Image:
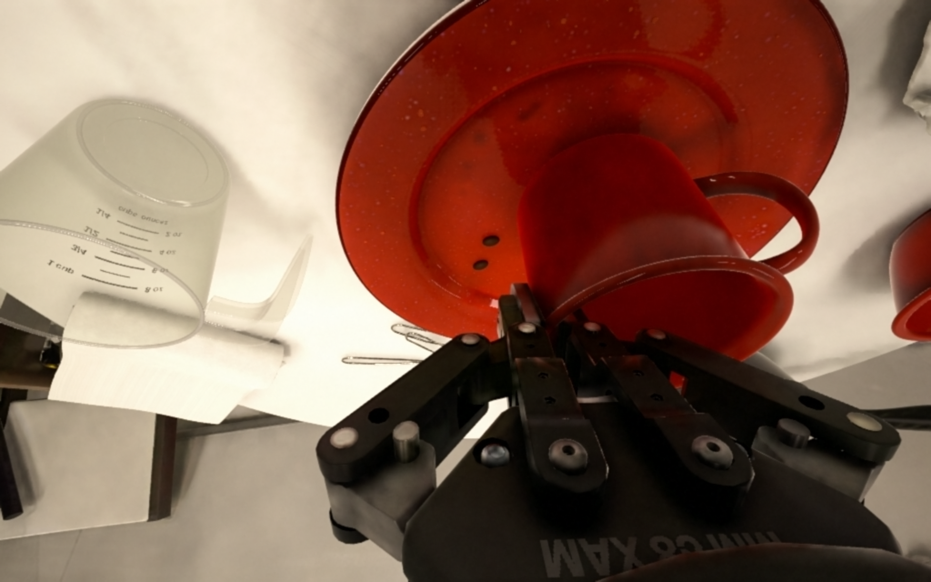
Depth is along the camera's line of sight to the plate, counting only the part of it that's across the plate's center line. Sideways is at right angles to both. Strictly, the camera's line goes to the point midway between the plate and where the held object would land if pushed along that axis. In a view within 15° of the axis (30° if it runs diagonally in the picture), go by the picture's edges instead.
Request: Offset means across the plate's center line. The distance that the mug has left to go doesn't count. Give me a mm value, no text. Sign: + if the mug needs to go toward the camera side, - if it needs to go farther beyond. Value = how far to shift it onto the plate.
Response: -18
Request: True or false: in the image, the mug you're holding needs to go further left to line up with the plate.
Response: True
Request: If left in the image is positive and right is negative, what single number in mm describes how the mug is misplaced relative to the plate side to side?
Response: -12 mm
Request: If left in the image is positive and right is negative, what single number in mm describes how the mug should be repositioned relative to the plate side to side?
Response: +12 mm
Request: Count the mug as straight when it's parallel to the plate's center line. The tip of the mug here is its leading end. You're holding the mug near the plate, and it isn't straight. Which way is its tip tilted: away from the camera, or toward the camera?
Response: away
